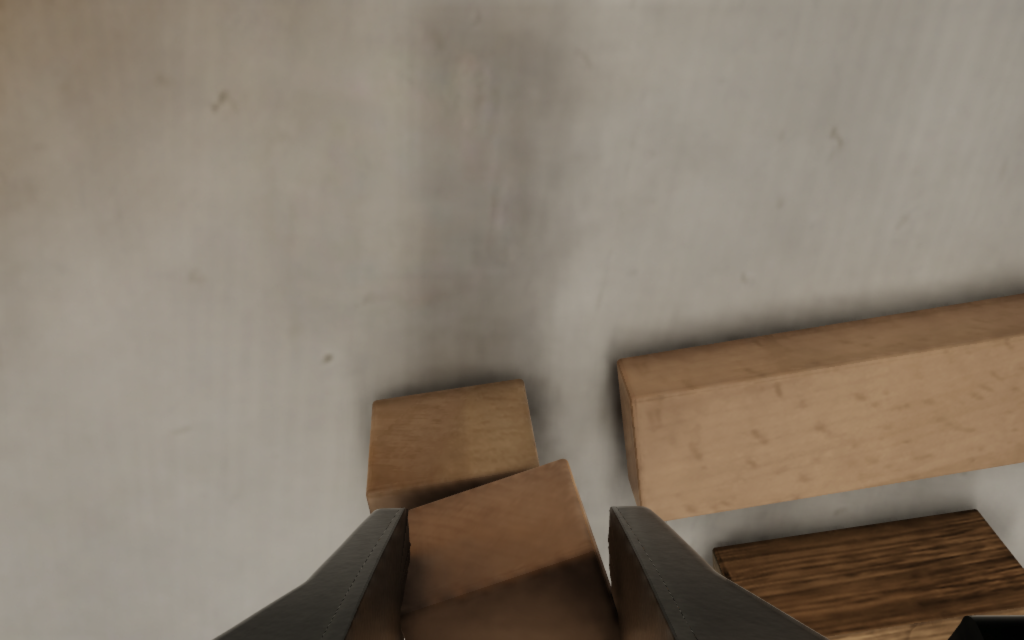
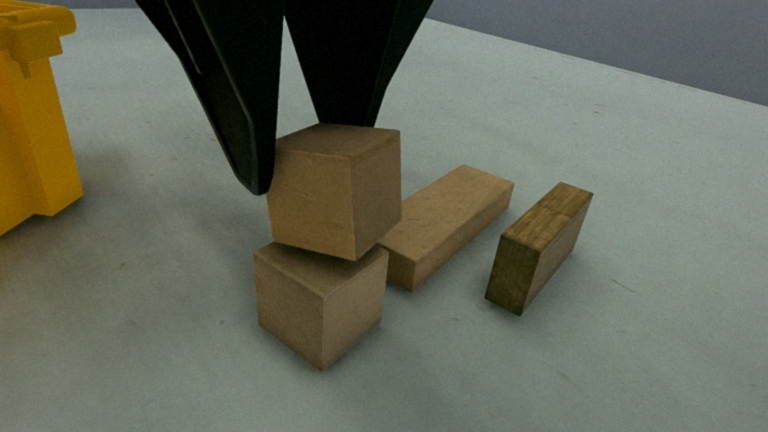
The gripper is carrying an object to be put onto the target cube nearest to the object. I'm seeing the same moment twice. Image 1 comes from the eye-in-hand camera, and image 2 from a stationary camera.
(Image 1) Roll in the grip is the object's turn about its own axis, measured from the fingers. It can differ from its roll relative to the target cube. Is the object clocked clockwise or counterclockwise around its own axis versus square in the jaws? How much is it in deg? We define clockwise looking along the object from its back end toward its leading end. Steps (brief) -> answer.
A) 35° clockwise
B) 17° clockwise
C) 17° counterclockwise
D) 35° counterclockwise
Across its leading end, its midline runs from [428, 583] to [591, 528]
Square in the fingers, that would run from [423, 561] to [594, 550]
So it's rolled about 17° counterclockwise
Answer: C
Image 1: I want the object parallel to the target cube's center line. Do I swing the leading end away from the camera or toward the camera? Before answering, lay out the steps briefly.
If it were straight, the object would be seen about 41° from end-on
It's seen about 32° from end-on
Its back end leans 41 - 32 = 9° toward the camera, so its leading end points away from the camera
Answer: toward
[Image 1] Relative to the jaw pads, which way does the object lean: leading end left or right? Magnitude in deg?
left, 4°
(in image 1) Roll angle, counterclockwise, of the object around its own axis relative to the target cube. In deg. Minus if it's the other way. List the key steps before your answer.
Across its leading end, its midline runs from [428, 583] to [591, 528]
Matched to the target cube, that would run from [424, 570] to [594, 541]
So it's rolled about 10° counterclockwise
Answer: +10
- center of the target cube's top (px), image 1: [465, 548]
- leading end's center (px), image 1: [509, 556]
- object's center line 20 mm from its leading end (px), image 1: [520, 625]
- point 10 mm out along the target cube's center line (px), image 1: [467, 588]
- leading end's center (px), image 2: [339, 231]
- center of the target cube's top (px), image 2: [322, 251]
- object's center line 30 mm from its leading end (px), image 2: [332, 137]
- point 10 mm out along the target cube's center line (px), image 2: [323, 223]
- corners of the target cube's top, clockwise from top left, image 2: [250, 251], [322, 214], [391, 250], [323, 298]
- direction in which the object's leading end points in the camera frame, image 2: [0.03, 0.91, 0.41]
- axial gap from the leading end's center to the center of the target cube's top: 3.8 mm
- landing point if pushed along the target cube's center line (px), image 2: [339, 241]
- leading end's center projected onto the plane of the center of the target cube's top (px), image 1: [507, 541]
